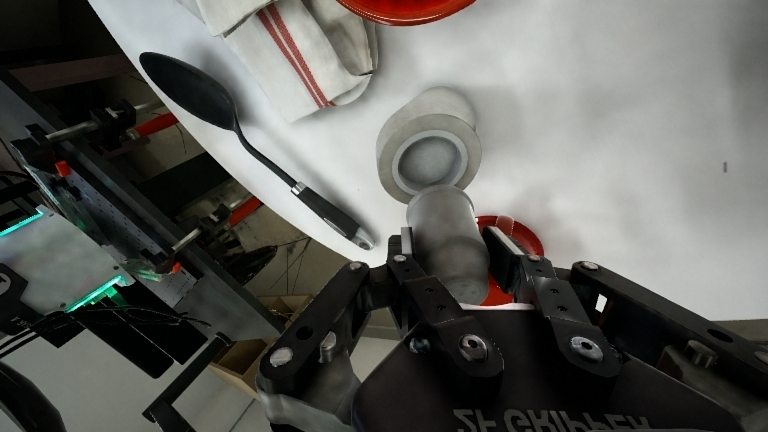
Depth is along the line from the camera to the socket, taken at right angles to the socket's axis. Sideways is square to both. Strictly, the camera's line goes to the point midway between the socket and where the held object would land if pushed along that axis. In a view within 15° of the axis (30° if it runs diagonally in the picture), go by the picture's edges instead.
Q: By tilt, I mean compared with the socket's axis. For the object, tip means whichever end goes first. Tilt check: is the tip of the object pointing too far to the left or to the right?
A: right

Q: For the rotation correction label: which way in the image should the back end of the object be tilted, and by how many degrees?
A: Right, 3°

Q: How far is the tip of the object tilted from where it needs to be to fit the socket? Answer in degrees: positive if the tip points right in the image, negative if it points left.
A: +3°

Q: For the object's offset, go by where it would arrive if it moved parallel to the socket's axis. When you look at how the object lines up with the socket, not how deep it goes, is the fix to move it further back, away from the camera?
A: No

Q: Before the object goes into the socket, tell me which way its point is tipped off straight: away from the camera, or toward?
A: Away

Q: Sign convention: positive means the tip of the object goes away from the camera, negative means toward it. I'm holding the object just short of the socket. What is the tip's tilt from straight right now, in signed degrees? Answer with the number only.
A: 10
